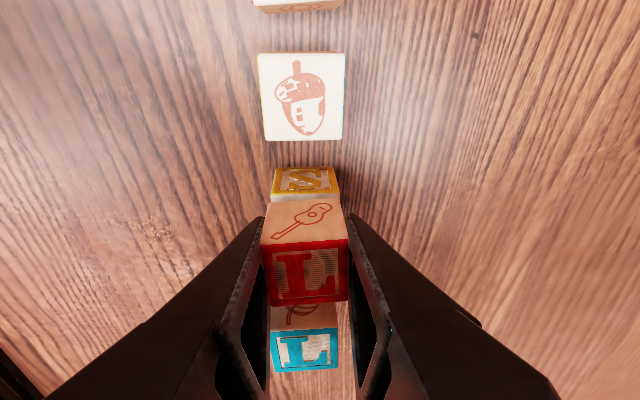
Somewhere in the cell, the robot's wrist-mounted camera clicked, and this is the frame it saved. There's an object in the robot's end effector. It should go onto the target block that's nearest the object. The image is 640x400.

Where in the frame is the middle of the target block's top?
(306, 222)
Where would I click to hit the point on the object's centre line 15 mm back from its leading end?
(306, 249)
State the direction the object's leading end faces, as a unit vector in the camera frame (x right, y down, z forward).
[-0.06, -0.47, 0.88]
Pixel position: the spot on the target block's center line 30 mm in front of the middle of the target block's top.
(307, 270)
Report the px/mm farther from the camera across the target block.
1.9
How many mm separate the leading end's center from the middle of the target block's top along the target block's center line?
2 mm
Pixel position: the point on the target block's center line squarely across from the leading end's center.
(306, 225)
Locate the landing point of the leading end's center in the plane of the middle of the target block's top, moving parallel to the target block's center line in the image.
(305, 225)
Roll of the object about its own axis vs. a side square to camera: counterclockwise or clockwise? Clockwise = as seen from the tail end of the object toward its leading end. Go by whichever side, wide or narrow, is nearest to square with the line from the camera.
counterclockwise
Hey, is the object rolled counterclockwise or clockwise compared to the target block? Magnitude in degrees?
3 degrees counterclockwise
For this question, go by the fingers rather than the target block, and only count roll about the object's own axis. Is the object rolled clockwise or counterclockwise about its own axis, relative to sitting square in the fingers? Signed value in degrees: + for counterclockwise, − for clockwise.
2
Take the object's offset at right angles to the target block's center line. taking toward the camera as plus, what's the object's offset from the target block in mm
-2 mm
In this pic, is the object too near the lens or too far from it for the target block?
Too far
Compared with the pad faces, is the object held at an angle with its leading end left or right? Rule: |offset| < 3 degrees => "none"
none
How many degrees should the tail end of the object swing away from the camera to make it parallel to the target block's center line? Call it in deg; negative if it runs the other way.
1
